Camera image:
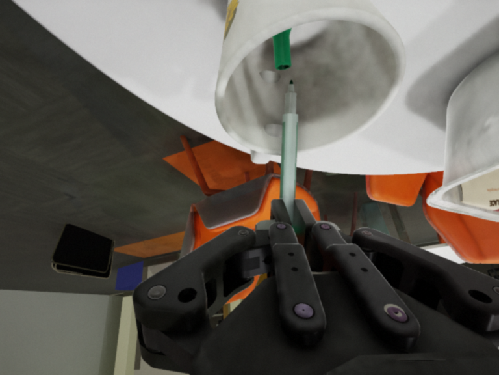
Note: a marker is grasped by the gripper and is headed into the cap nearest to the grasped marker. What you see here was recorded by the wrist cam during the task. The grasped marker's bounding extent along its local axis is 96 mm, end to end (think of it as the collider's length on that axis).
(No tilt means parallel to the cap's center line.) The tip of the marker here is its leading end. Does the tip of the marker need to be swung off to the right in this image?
No.
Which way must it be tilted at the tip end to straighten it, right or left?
left
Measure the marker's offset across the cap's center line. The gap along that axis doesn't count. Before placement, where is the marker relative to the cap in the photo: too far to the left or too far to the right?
It's too far to the right.
